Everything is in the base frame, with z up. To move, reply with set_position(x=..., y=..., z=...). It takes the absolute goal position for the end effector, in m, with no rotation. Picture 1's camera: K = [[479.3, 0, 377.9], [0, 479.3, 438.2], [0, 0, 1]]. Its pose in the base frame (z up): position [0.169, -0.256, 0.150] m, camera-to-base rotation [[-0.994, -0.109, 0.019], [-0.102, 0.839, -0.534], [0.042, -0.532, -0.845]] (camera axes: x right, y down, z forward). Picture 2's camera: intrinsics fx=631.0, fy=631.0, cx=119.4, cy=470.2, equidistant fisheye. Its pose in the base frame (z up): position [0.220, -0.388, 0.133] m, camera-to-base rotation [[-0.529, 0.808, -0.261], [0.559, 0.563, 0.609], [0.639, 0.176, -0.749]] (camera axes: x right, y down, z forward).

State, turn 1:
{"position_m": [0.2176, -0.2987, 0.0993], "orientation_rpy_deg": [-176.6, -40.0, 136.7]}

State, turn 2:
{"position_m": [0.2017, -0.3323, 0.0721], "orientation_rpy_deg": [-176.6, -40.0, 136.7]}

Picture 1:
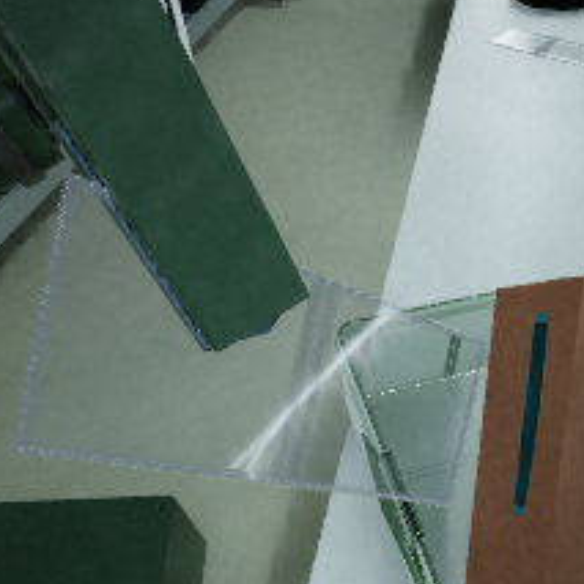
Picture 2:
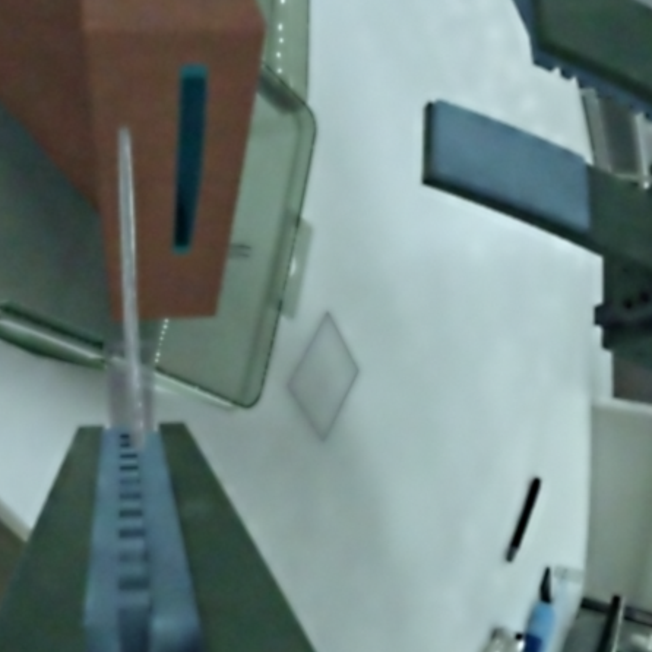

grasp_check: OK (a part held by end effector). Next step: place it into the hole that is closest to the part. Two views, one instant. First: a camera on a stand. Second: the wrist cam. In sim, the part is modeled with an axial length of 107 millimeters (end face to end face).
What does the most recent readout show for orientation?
[-176.6, -40.0, 136.7]

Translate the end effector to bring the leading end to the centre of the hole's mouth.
set_position(x=0.1846, y=-0.3329, z=0.0786)
